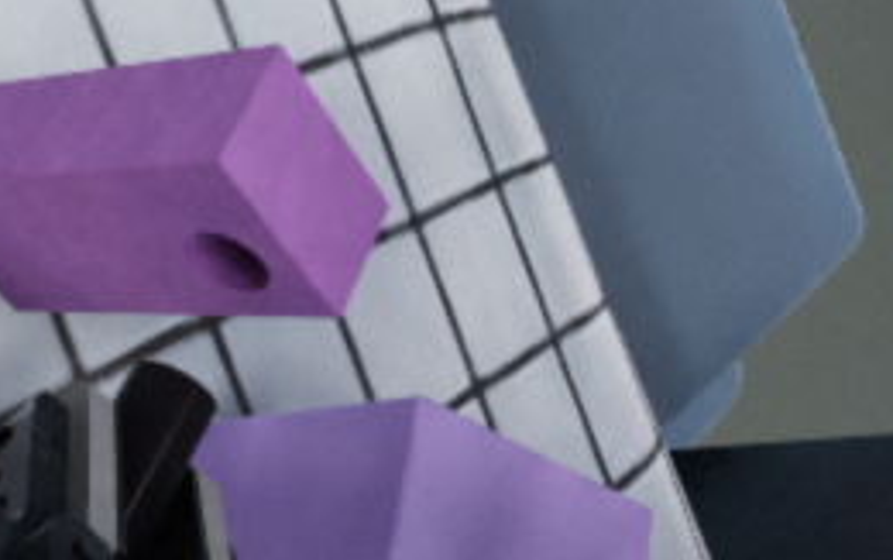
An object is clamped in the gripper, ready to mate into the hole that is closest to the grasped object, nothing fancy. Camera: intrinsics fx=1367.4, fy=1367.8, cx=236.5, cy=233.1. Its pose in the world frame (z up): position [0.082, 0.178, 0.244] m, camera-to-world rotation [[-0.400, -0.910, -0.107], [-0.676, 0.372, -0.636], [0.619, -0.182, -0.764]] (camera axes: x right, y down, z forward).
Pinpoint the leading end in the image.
(174, 387)
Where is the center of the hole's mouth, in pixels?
(225, 262)
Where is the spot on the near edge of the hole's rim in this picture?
(235, 240)
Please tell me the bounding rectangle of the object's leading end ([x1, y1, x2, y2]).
[130, 358, 218, 415]
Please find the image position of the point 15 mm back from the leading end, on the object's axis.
(130, 470)
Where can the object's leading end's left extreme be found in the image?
(130, 364)
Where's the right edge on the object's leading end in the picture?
(217, 410)
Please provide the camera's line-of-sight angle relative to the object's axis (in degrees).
67 deg
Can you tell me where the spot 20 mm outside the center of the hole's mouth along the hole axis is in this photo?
(175, 360)
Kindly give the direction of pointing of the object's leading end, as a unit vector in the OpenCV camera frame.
[0.41, -0.77, 0.49]
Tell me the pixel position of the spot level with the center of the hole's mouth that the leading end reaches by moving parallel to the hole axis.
(240, 255)
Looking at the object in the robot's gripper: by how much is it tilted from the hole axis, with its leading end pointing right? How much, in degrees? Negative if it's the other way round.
1
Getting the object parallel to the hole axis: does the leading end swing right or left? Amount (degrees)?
left, 1 deg
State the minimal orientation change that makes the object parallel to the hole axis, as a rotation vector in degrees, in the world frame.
[1, 1, 1]
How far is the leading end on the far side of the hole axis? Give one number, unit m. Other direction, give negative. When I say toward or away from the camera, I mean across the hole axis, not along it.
-0.0044
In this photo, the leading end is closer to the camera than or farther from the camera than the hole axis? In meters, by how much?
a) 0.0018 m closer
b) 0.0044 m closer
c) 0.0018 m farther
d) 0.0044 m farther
b
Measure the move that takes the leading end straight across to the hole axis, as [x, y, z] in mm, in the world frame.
[-0.6, -0.3, -4.7]
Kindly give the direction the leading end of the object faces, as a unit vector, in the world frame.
[0.48, -0.88, 0.02]
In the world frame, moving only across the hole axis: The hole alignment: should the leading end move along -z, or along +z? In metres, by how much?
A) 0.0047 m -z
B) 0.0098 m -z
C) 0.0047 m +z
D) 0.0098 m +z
A
